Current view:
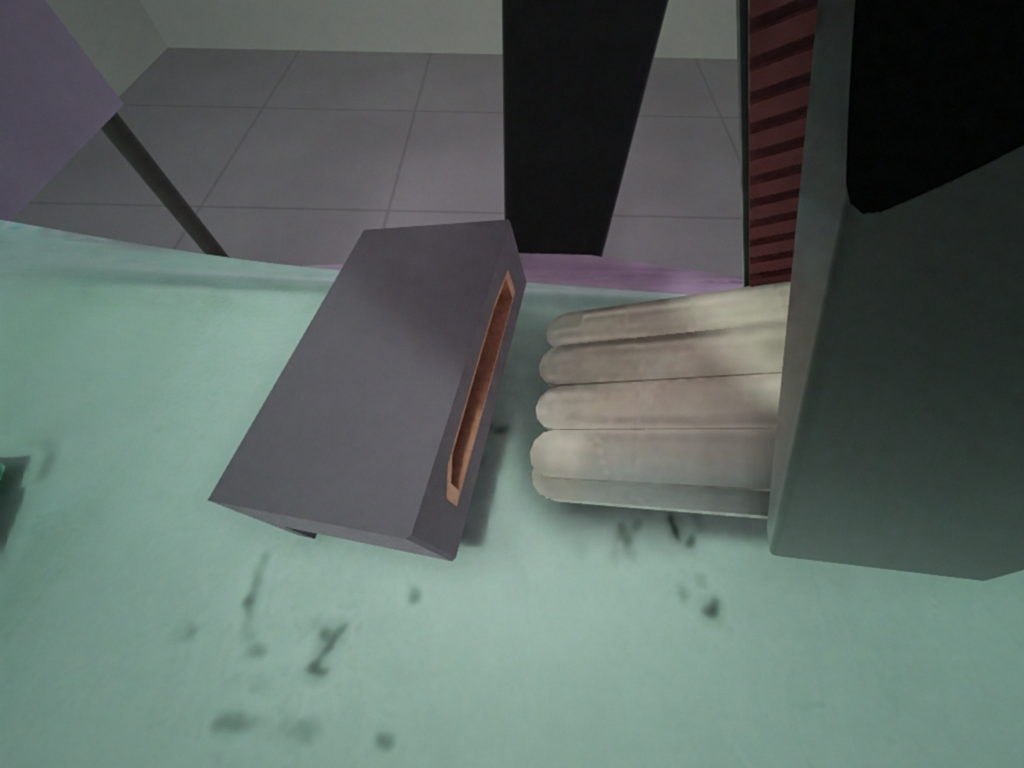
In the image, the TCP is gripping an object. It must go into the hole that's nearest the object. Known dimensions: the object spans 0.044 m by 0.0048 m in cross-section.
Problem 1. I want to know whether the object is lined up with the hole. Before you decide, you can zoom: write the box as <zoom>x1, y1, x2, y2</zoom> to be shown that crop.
<zoom>370, 230, 790, 650</zoom>
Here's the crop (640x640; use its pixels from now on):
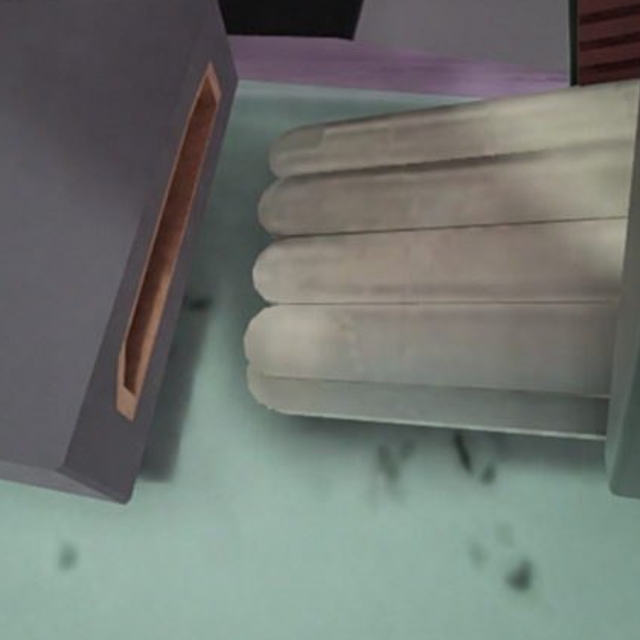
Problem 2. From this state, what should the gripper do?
Tilt the object's rear end 6° toward the bottom of the picture and 10° to the far side, pivoting on its leading end. Roll it 7° clockwise, as seen from its rear end. Move the object 5 mm toward the top of the picture and 15 mm to the near side. Then slide it straight in.
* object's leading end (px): [257, 257]
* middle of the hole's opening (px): [174, 216]
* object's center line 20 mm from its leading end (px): [392, 251]
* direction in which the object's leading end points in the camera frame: [-0.89, 0.06, 0.46]
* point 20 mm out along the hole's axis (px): [326, 223]
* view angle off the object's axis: 66°
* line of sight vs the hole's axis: 68°
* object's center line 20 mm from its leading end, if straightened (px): [395, 266]
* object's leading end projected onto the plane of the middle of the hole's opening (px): [207, 253]
